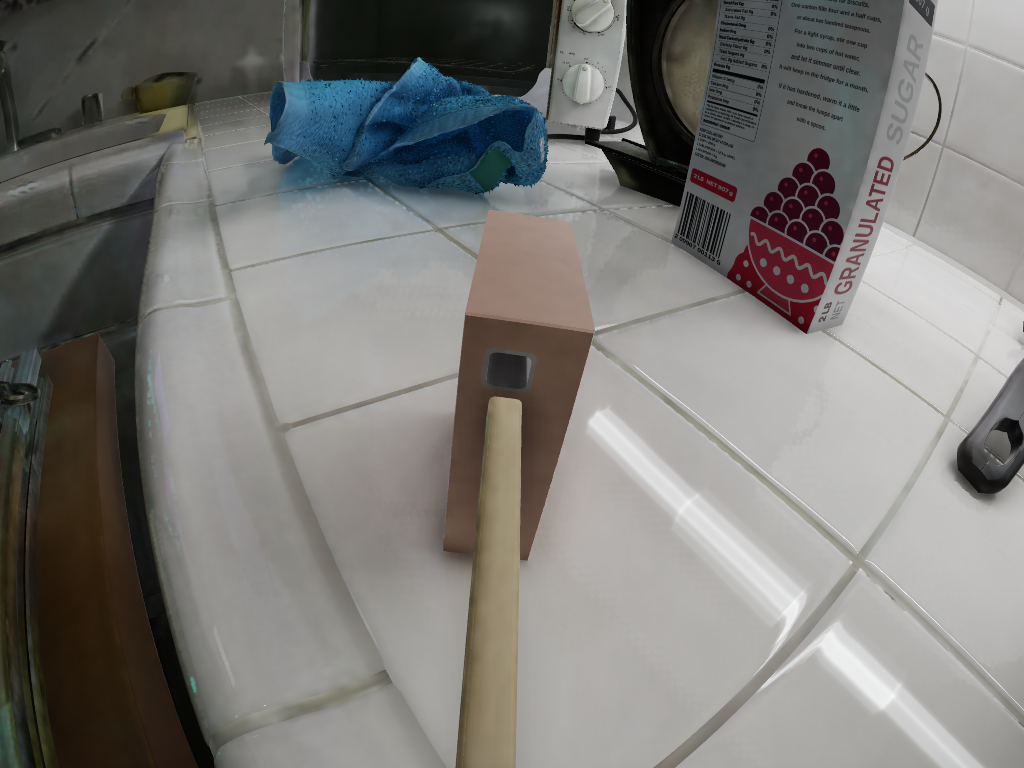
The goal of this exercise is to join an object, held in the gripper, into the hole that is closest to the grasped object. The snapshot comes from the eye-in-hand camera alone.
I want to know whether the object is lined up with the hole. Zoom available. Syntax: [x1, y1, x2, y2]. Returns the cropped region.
[230, 250, 610, 630]
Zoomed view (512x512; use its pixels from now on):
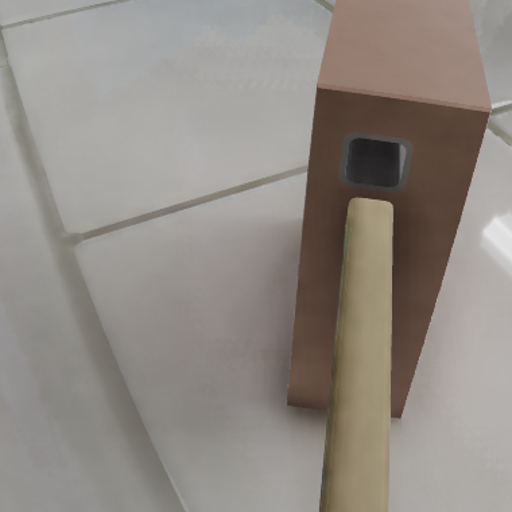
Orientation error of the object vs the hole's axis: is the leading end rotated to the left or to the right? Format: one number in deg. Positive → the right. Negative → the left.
0
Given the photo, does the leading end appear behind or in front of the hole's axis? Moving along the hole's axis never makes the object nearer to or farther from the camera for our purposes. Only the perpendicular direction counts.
In front
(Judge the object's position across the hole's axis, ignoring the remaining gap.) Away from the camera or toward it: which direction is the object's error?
Toward the camera.
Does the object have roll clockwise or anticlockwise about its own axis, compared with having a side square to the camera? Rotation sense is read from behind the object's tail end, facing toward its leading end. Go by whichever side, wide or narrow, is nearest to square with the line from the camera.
Clockwise
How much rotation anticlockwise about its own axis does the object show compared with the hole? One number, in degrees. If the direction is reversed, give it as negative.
0
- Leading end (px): (369, 215)
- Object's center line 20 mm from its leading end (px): (358, 409)
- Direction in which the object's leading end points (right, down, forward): [0.02, -0.61, 0.79]
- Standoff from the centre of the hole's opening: 1.19 cm
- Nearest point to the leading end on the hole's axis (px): (370, 240)
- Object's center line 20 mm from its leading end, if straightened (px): (357, 406)
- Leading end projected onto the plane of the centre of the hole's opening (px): (374, 139)
